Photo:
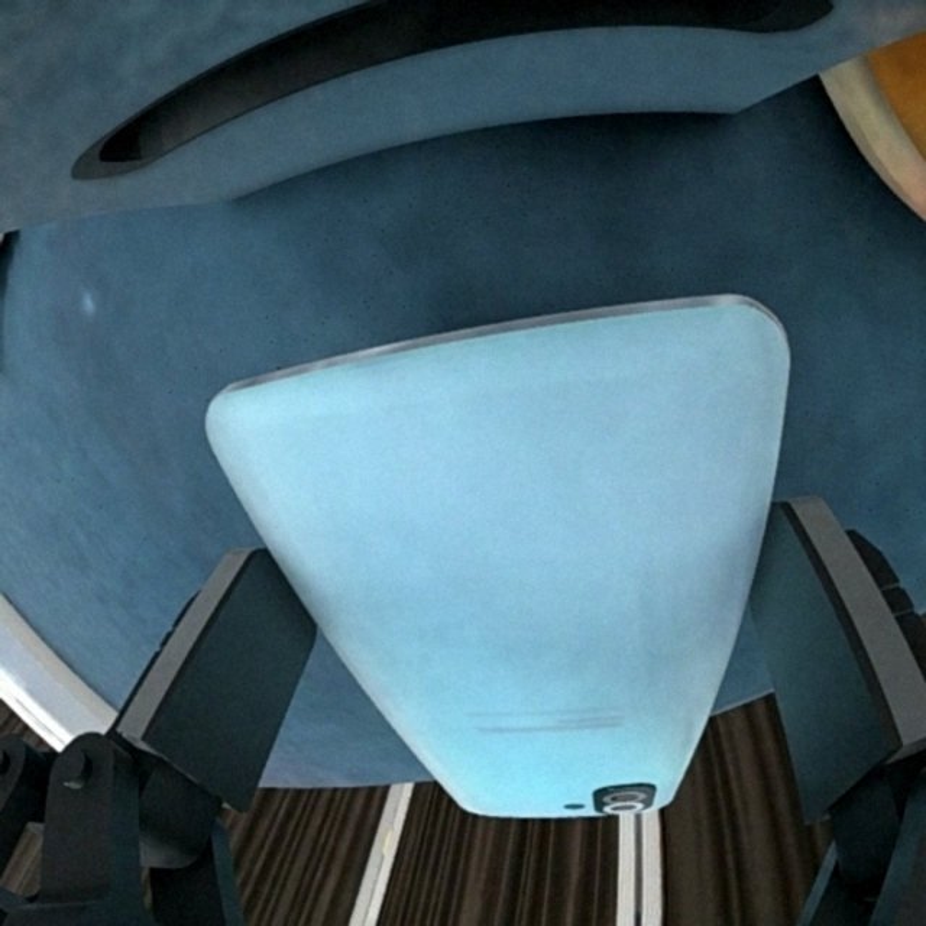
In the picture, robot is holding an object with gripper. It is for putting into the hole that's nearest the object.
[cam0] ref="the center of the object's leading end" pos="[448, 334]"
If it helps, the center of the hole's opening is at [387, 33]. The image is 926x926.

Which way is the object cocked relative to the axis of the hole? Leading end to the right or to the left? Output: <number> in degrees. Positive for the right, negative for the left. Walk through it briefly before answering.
Leading end at [448, 334]
50 mm back along its center line: [527, 632]
If it were straight, that would be at [506, 657]
The difference has a component of 24.9 px to the right
At about 6.25 px/mm, that's 24.9 / 6.25 = 4.0 mm
Its back end leans asin(4.0 / 50) = 5° that way, so its leading end points to the left
=> -5

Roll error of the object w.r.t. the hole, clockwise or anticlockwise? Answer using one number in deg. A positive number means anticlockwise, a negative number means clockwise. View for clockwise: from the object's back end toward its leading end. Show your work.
Across its leading end, its midline runs from [207, 393] to [762, 291]
Matched to the hole, that would run from [209, 391] to [763, 292]
So it's rolled about 1° clockwise
=> -1

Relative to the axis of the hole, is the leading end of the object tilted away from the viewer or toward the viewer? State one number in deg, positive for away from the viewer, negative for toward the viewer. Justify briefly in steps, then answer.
Leading end at [448, 334]
50 mm back along its center line: [527, 632]
If it were straight, that would be at [506, 657]
The difference has a component of 19.7 px away from the viewer
At about 4.61 px/mm, that's 19.7 / 4.61 = 4.3 mm
Its back end leans asin(4.3 / 50) = 5° that way, so its leading end points toward the viewer
=> -5
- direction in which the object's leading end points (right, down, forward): [-0.24, -0.82, -0.52]
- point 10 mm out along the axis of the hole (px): [404, 118]
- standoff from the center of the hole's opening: 33.0 mm
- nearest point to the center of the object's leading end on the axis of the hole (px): [445, 335]
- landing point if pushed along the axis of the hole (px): [391, 34]
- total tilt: 7 degrees
